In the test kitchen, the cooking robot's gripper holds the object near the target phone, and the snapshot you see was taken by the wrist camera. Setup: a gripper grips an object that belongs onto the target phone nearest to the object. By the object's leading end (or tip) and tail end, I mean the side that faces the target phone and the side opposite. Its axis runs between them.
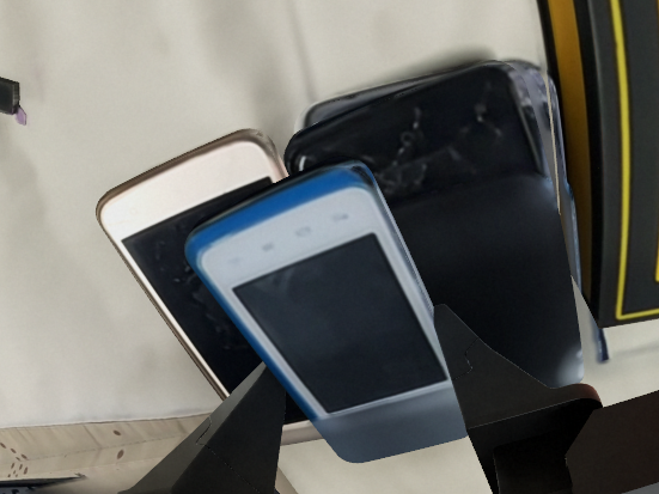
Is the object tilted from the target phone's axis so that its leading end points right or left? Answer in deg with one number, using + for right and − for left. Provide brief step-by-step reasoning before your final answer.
Leading end at (352, 333)
10 mm back along its center line: (351, 352)
If it were straight, that would be at (350, 352)
The difference has a component of 0.2 px right
At about 2.91 px/mm, that's 0.2 / 2.91 = 0.1 mm
Its tail end leans asin(0.1 / 10) = 1° that way, so its leading end points left
Final answer: -1
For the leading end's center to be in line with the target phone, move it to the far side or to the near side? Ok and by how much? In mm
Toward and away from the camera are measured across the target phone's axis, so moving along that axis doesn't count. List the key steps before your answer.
Leading end at (352, 333), target phone at (465, 286)
Gap along the axis ≈ 6.1 mm
Pushed straight on, it lands at (352, 322)
Its miss has a component of 27.3 px to the far side
Scale that way ≈ 2.25 px/mm
Offset = 27.3 / 2.25 = 12.1 mm
Final answer: 12.1 mm to the near side
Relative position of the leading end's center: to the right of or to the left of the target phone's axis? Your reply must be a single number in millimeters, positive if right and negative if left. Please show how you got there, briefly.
Leading end at (352, 333), target phone at (465, 286)
Gap along the axis ≈ 6.1 mm
Pushed straight on, it lands at (352, 322)
Its miss has a component of 116.2 px left
Scale that way ≈ 2.81 px/mm
Offset = 116.2 / 2.81 = 41.4 mm
Final answer: -41.4
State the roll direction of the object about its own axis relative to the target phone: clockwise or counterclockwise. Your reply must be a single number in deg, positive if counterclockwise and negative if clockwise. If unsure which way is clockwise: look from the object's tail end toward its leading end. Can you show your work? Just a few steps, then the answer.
Across its leading end, its midline runs from (277, 357) to (434, 306)
Matched to the target phone, that would run from (277, 356) to (434, 307)
So it's rolled about 1° counterclockwise
Final answer: 1
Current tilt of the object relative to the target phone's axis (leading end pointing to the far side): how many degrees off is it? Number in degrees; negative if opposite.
0
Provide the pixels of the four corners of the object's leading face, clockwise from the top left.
(181, 227), (358, 144), (478, 415), (347, 449)
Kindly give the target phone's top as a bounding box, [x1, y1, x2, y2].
[271, 55, 587, 430]
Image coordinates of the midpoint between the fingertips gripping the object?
(357, 338)
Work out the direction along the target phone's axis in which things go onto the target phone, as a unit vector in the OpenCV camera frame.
[0.07, -0.68, 0.73]
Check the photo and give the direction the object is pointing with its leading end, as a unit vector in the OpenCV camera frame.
[0.06, -0.69, 0.72]
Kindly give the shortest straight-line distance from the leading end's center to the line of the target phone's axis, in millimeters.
43.1
